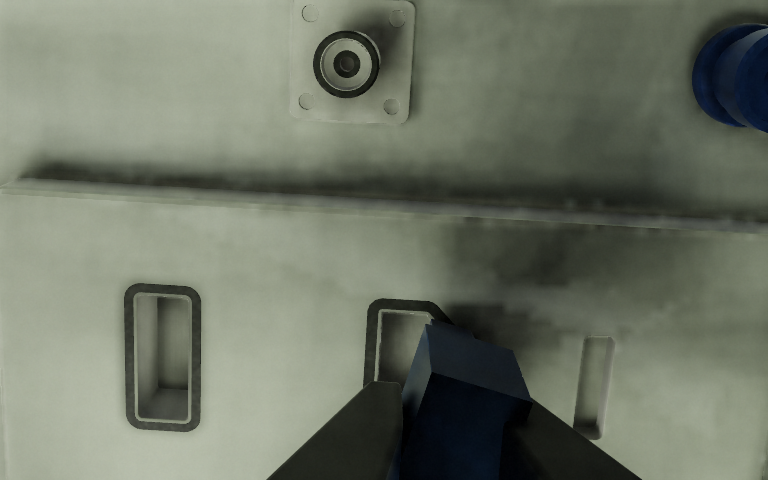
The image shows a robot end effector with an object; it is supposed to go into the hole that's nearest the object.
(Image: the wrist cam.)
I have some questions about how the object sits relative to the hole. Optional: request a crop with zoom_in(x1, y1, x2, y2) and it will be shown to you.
zoom_in(290, 240, 530, 480)
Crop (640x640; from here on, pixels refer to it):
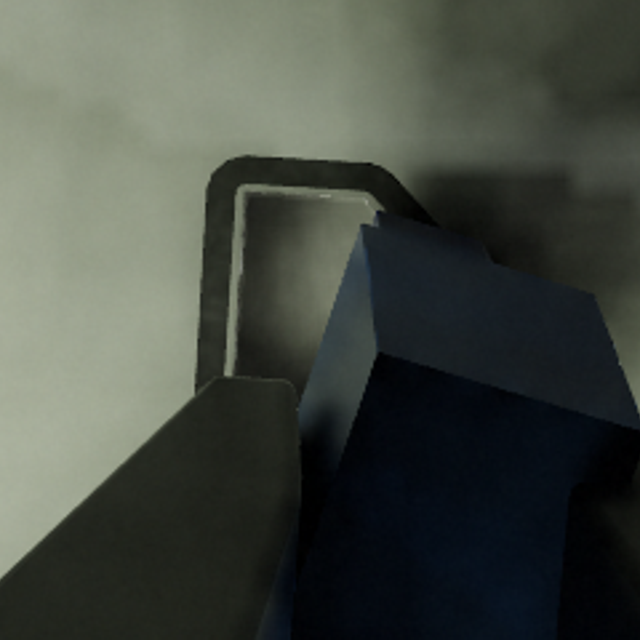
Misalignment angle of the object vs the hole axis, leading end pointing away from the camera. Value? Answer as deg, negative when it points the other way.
+1
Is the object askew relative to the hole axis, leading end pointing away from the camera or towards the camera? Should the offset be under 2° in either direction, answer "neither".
neither
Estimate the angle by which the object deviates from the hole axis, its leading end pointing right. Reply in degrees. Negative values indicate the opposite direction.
0
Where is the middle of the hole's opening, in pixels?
[323, 356]
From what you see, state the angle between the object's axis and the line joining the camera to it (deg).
23°
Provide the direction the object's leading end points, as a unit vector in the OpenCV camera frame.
[0.00, -0.23, 0.97]
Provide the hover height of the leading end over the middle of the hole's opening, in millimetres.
2 mm
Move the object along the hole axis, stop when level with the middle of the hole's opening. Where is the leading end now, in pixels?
[396, 351]
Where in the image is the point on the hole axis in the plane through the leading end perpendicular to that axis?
[324, 374]
